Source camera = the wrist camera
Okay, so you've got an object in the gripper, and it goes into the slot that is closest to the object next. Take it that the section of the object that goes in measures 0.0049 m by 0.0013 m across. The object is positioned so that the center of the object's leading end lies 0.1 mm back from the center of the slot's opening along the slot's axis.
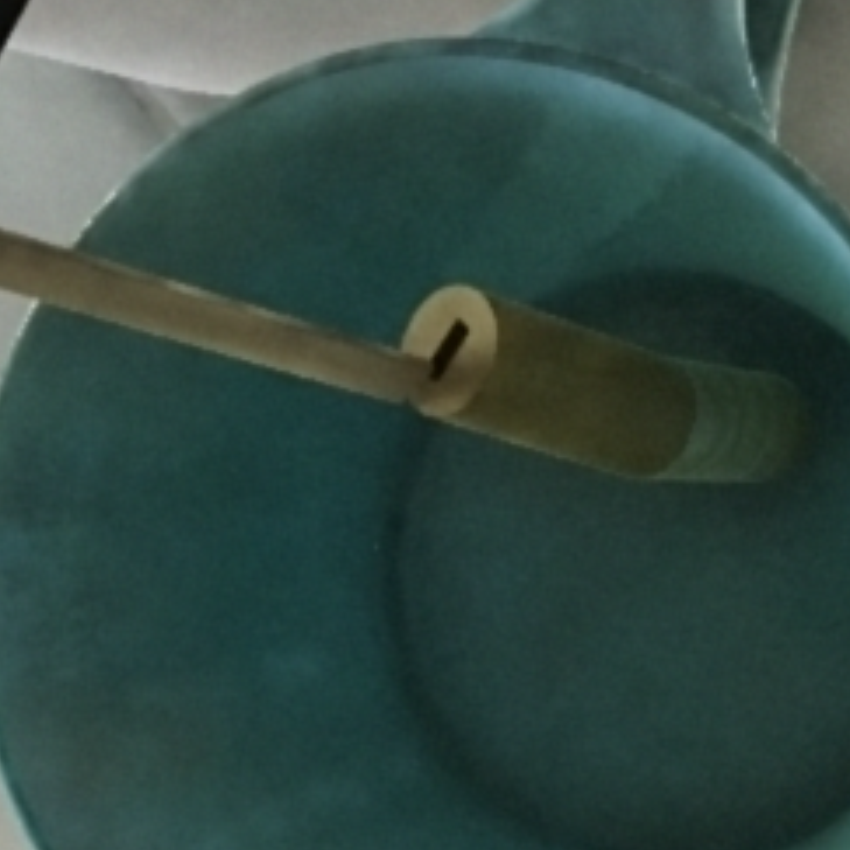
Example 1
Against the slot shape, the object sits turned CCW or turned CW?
CW
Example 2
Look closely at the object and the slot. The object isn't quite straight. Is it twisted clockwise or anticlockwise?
clockwise
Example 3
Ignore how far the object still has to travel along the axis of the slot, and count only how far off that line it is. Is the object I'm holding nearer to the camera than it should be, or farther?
It's farther than it should be.
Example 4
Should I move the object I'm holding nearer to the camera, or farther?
I should move it nearer.
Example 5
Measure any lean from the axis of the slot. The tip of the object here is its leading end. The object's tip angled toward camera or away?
away
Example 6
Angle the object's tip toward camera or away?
toward
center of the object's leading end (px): (414, 381)
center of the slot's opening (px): (447, 350)
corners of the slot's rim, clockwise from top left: (458, 316), (471, 329), (436, 384), (423, 371)
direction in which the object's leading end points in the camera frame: [0.67, 0.19, 0.72]
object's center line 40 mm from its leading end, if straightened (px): (52, 266)
